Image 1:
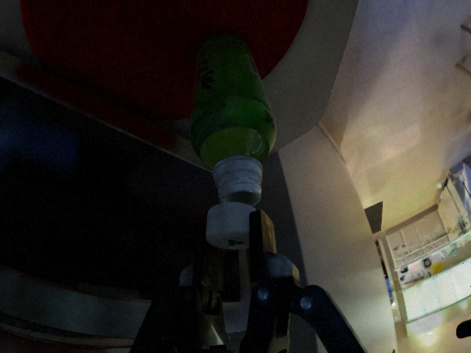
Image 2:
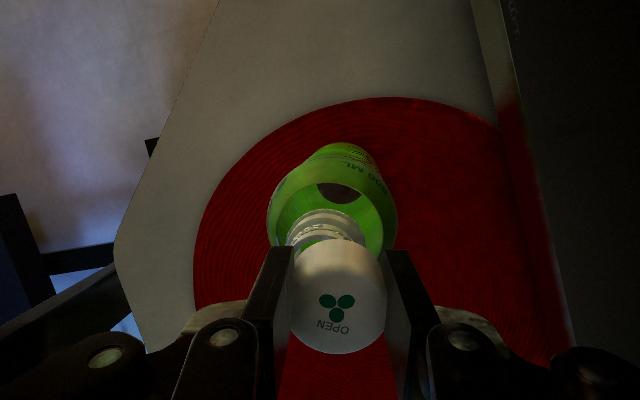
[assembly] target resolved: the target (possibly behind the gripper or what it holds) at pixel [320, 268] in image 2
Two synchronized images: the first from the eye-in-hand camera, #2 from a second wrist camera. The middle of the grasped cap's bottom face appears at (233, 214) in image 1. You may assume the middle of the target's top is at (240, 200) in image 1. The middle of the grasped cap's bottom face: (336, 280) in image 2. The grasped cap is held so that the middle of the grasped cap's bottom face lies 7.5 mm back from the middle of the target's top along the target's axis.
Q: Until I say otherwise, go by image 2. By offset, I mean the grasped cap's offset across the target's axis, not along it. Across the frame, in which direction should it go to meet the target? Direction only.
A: left

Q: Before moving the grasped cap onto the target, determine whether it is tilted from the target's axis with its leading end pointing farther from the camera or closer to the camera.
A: closer

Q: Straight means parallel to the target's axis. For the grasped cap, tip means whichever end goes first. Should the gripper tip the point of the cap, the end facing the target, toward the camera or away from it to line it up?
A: Away from it

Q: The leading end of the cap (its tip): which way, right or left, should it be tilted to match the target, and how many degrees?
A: Right, 4°

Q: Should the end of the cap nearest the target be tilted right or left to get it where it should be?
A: right
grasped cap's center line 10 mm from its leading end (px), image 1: (232, 229)
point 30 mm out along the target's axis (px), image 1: (246, 248)
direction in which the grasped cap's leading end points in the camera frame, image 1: [0.01, -0.78, 0.62]
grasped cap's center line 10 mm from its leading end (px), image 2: (336, 297)
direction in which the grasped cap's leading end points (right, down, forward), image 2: [0.04, -0.30, 0.95]
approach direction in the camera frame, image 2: [0.09, -0.21, 0.97]
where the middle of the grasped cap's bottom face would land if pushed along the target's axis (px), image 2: (337, 270)
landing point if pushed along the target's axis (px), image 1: (232, 203)
